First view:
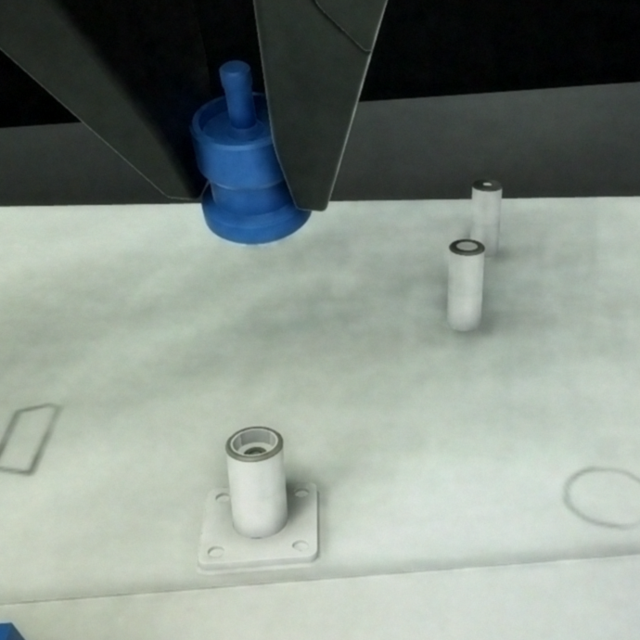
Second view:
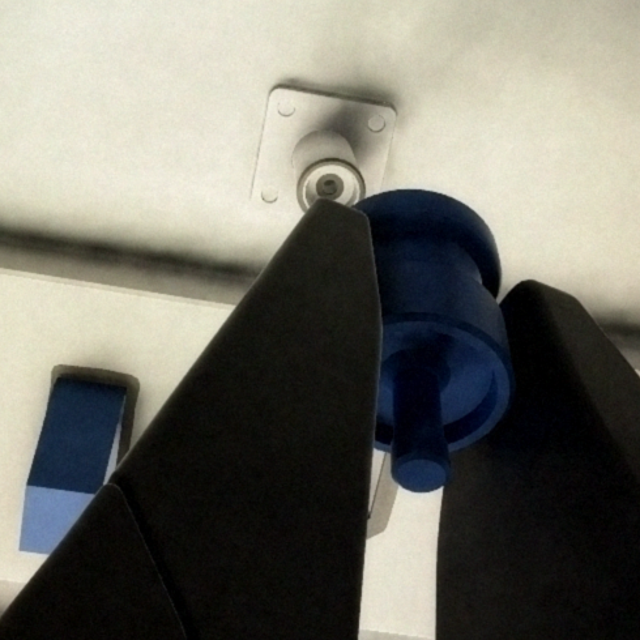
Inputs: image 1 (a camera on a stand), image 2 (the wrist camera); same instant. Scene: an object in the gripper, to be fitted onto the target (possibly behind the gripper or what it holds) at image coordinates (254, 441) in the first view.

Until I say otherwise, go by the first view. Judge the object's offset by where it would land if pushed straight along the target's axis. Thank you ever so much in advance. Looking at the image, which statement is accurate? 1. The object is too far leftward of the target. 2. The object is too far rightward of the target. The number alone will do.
2

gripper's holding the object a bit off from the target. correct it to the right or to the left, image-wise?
to the left

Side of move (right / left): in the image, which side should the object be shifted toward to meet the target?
Left

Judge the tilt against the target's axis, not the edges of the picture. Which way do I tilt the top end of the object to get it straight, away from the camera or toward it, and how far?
Away from the camera, 15 degrees

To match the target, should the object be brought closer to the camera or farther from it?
Closer

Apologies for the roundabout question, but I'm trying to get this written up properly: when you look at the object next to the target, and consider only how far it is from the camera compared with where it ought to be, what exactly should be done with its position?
Move it closer to the camera

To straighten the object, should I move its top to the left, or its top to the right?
Top to the right

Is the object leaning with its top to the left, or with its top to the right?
Top to the left
